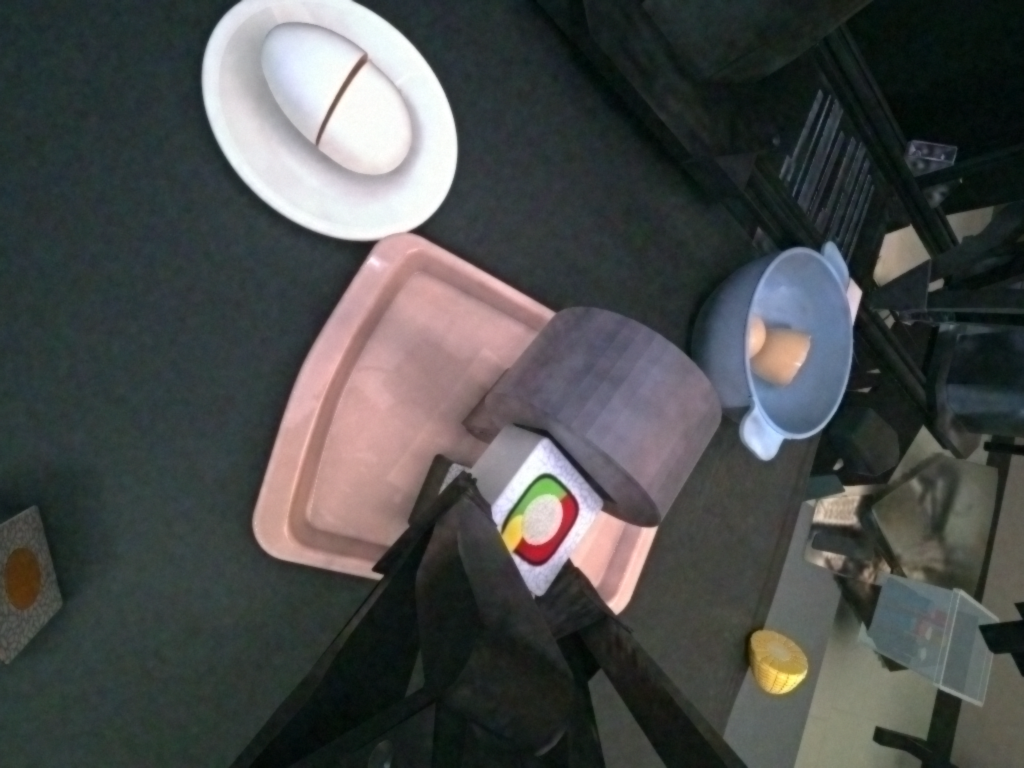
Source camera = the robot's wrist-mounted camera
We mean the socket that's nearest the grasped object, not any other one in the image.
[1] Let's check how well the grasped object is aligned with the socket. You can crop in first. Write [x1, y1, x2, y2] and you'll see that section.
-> [470, 370, 660, 560]
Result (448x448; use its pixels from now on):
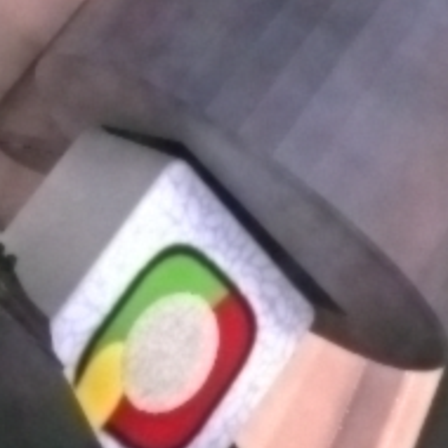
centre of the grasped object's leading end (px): (205, 216)
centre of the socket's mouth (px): (222, 219)
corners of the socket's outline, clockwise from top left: (99, 124), (181, 142), (351, 318), (254, 280)
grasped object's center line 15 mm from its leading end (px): (142, 302)
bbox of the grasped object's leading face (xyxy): [89, 121, 321, 311]
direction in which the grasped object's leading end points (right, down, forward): [0.61, -0.74, 0.29]
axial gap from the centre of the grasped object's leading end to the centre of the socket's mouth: 1.1 mm
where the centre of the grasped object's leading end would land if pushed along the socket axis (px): (209, 210)
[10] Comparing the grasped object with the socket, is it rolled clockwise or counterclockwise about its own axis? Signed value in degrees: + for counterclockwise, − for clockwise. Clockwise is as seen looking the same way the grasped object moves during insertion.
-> -7
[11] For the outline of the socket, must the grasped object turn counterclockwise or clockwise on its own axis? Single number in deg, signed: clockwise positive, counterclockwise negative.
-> -7
